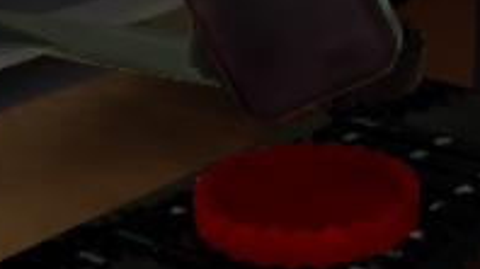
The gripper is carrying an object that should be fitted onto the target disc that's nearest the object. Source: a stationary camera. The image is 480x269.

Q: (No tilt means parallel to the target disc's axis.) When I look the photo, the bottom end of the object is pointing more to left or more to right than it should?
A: left
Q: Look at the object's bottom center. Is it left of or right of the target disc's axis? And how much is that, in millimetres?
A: Right, 0.2 mm
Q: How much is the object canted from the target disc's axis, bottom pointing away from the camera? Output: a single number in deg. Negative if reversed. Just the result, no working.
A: +1
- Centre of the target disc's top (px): (306, 181)
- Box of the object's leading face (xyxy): [187, 31, 420, 111]
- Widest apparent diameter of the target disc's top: 225 px
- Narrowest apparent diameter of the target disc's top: 89 px
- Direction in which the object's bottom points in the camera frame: [-0.10, 0.90, 0.43]
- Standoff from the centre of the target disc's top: 17.2 mm
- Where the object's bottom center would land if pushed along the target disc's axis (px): (307, 180)
